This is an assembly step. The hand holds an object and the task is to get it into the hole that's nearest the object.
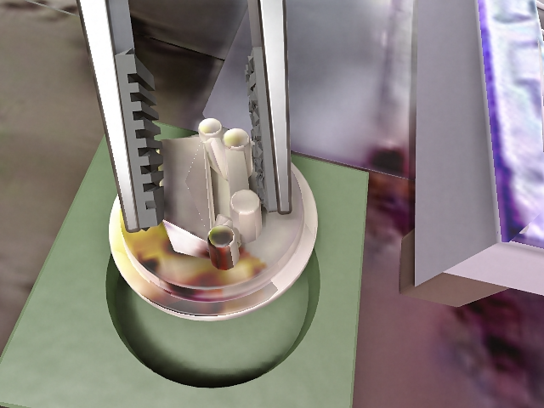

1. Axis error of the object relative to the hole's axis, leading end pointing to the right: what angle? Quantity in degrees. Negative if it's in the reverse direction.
7.0
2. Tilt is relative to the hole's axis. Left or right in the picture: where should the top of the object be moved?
Right
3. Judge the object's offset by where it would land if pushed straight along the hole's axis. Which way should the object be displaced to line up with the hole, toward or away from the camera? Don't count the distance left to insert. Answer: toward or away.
toward
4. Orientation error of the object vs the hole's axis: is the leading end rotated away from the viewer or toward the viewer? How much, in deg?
4.1 degrees toward
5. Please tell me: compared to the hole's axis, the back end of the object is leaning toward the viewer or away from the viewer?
away
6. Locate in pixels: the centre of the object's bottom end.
(216, 220)
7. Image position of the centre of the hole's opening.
(217, 271)
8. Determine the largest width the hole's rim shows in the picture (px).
215
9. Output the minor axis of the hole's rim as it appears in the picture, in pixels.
207
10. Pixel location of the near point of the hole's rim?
(207, 388)
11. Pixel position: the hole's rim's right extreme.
(320, 278)
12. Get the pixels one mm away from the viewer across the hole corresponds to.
2.9
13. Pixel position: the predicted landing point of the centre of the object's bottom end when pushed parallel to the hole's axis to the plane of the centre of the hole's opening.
(215, 228)
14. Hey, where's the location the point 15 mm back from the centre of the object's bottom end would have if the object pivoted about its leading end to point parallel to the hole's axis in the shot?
(217, 200)
